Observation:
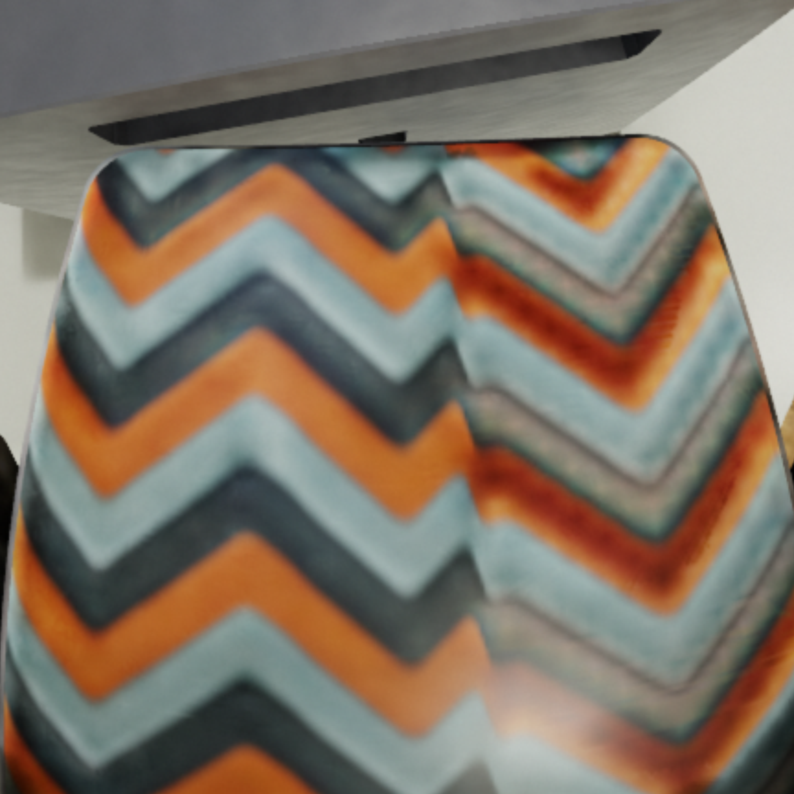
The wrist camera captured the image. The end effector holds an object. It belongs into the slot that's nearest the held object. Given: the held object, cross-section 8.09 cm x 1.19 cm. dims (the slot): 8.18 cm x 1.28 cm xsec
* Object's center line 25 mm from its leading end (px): (397, 342)
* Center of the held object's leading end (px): (391, 165)
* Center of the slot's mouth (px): (380, 89)
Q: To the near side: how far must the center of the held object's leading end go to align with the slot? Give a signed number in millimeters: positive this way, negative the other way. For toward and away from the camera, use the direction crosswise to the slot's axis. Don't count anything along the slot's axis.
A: -0.1
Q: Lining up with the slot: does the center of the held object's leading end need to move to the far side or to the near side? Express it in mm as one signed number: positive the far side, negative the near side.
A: +0.1
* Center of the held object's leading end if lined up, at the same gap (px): (394, 164)
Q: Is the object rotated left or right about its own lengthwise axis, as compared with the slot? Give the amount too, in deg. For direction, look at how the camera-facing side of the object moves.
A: 2 degrees right
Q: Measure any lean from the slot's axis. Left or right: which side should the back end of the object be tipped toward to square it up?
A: Right
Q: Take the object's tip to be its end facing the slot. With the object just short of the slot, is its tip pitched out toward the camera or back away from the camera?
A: Back away from the camera
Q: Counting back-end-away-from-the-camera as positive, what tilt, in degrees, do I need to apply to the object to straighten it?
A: 27 degrees
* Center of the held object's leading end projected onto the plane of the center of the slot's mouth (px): (378, 90)
